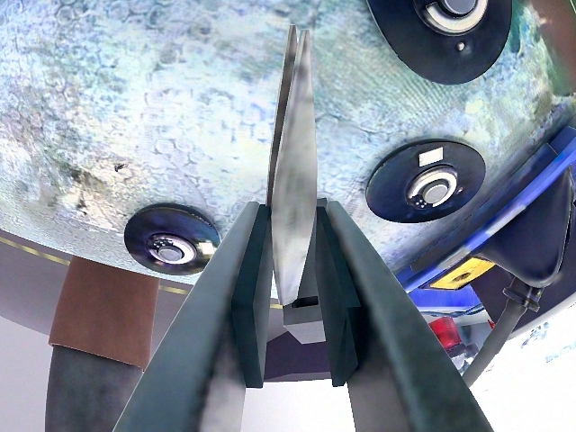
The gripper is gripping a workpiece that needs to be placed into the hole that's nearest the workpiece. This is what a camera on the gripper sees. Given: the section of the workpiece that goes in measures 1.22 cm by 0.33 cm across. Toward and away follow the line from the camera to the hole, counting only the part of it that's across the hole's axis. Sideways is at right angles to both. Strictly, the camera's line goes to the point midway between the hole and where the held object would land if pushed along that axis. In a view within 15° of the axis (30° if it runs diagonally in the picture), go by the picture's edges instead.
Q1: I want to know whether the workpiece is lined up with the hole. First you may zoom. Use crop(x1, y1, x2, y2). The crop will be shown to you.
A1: crop(220, 230, 330, 340)
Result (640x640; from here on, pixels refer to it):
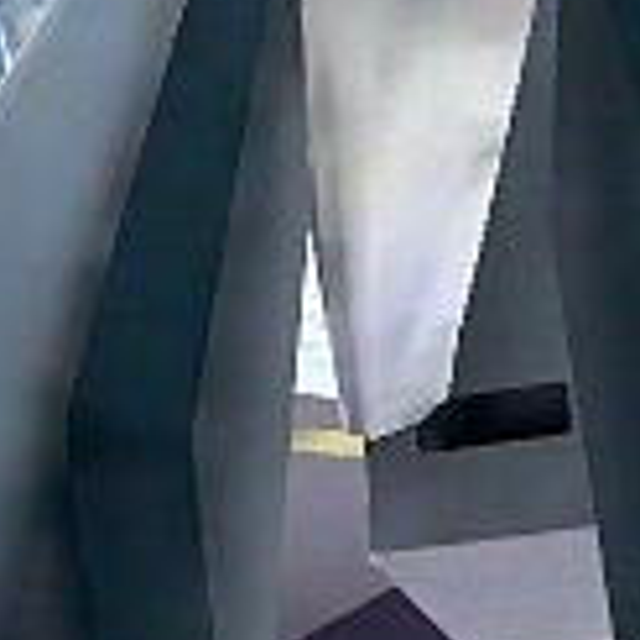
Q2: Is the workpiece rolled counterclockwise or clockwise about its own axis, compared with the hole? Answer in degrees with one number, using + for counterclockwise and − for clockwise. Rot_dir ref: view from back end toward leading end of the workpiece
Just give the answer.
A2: +20
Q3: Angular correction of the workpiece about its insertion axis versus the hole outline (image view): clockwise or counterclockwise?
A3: clockwise
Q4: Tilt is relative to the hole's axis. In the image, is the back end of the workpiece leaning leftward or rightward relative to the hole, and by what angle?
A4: Rightward, 12°
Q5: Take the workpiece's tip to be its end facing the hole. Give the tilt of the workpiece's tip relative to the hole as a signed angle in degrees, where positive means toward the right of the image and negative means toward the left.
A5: -12°
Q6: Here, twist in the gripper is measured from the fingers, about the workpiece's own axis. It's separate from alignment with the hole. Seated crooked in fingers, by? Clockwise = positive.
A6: -23°
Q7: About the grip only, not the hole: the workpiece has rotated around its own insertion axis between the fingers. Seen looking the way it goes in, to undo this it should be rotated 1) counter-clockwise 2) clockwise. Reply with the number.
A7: 2
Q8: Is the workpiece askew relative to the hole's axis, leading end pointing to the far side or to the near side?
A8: Far side
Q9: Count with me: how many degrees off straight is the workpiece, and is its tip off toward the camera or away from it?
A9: 7 degrees, away from the camera.
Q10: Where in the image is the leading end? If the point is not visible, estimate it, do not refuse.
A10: [393, 417]
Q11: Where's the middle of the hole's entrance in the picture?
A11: [492, 417]
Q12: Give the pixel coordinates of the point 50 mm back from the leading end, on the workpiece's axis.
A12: [405, 131]
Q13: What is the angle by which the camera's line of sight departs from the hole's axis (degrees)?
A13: 22°
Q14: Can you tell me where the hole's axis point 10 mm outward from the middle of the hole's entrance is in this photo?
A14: [470, 378]
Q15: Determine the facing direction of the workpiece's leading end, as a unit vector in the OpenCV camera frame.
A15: [-0.02, 0.62, 0.78]
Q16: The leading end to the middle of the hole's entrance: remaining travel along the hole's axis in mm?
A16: 2.6 mm
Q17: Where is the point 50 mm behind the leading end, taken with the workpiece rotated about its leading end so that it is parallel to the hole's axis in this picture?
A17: [201, 138]
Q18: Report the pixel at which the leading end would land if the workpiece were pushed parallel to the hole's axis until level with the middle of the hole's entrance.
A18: [400, 427]
